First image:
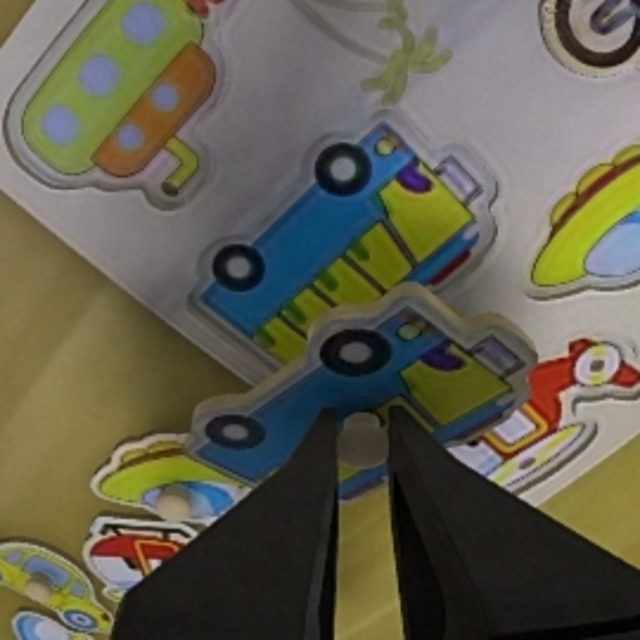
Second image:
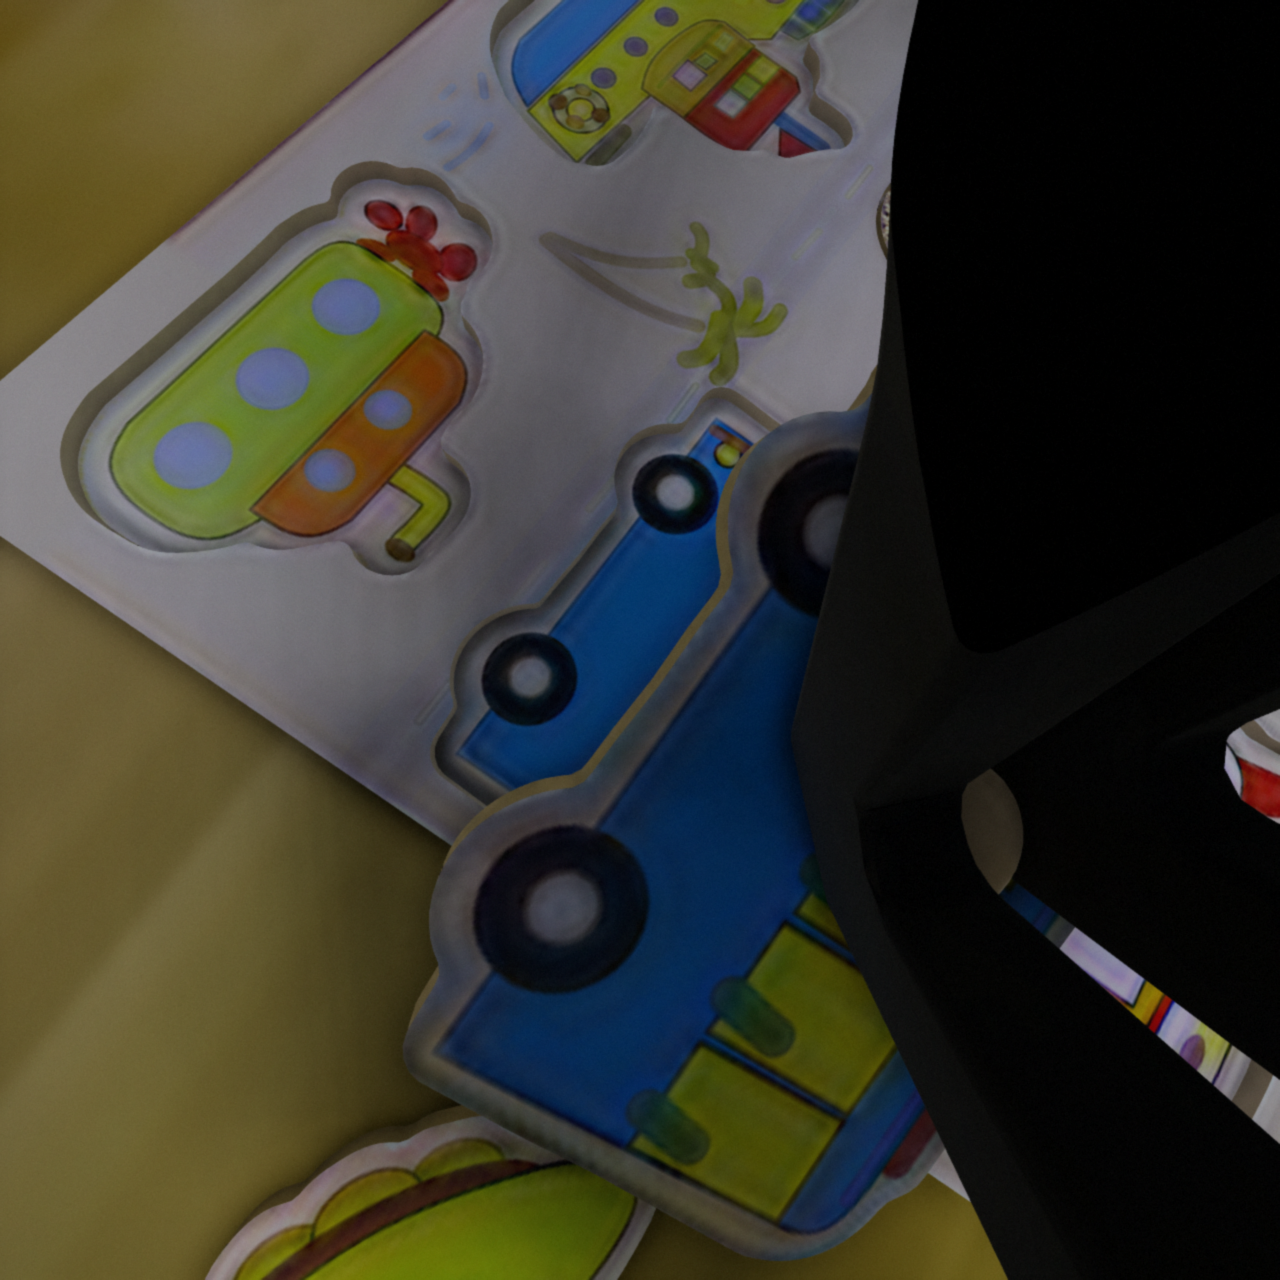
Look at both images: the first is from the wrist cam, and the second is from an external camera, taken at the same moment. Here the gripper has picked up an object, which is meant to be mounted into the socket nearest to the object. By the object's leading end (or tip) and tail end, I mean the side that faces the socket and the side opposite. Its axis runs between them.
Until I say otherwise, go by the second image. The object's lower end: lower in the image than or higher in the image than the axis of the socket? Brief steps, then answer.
Leading end at (861, 778), socket at (713, 619)
Gap along the axis ≈ 32.3 mm
Pushed straight in, it lands at (750, 767)
Its miss has a component of 152.1 px toward the bottom of the picture
Scale that way ≈ 6.95 px/mm
Offset = 152.1 / 6.95 = 21.9 mm
Answer: Lower
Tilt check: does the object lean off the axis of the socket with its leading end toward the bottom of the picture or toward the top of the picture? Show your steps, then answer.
Leading end at (861, 778)
10 mm back along its center line: (933, 820)
If it were straight, that would be at (928, 784)
The difference has a component of 36.3 px toward the bottom of the picture
At about 14.35 px/mm, that's 36.3 / 14.35 = 2.5 mm
Its tail end leans asin(2.5 / 10) = 14° that way, so its leading end points toward the top of the picture
Answer: Up
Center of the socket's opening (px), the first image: (347, 257)
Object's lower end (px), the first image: (358, 408)
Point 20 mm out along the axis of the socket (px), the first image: (352, 293)
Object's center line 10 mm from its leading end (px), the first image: (360, 445)
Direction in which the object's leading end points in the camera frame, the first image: [-0.04, -0.69, 0.73]
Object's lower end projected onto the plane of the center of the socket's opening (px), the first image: (351, 333)
